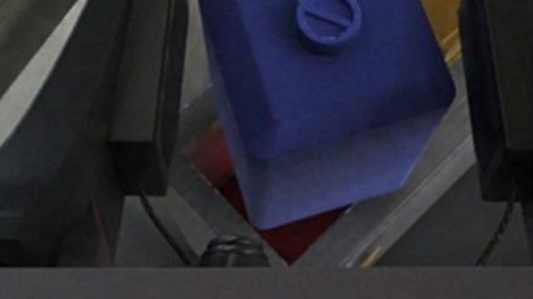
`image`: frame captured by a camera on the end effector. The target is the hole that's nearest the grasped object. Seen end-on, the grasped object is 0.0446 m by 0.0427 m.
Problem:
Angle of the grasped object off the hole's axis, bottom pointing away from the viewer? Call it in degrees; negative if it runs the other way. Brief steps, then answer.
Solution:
Bottom at (308, 138)
50 mm back along its center line: (319, 70)
If it were straight, that would be at (316, 71)
The difference has a component of 1.6 px away from the viewer
At about 4.12 px/mm, that's 1.6 / 4.12 = 0.4 mm
Its top leans asin(0.4 / 50) = 0° that way
So: 0
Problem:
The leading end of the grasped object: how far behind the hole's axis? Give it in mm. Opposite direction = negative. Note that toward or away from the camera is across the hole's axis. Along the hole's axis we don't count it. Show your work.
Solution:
Bottom at (308, 138), hole at (293, 153)
Gap along the axis ≈ 9.9 mm
Pushed straight in, it lands at (307, 148)
Its miss has a component of 6.4 px away from the viewer
Scale that way ≈ 3.3 px/mm
Offset = 6.4 / 3.3 = 1.9 mm
So: 1.9
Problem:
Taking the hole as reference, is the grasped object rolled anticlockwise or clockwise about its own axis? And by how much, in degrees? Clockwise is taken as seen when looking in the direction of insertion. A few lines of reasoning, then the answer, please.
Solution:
Across its bottom, its midline runs from (231, 160) to (383, 116)
Matched to the hole, that would run from (249, 191) to (364, 87)
So it's rolled about 26° clockwise
So: 26 degrees clockwise
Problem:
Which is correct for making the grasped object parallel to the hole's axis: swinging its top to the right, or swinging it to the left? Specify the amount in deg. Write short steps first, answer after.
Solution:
Bottom at (308, 138)
50 mm back along its center line: (319, 70)
If it were straight, that would be at (316, 71)
The difference has a component of 2.2 px to the right
At about 4.46 px/mm, that's 2.2 / 4.46 = 0.5 mm
Its top leans asin(0.5 / 50) = 1° that way, so its bottom points to the left
So: 1 degree left
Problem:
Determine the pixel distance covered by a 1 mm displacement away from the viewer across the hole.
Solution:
3.3
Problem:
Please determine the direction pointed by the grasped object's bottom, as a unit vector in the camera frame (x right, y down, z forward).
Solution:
[-0.04, 0.36, 0.93]
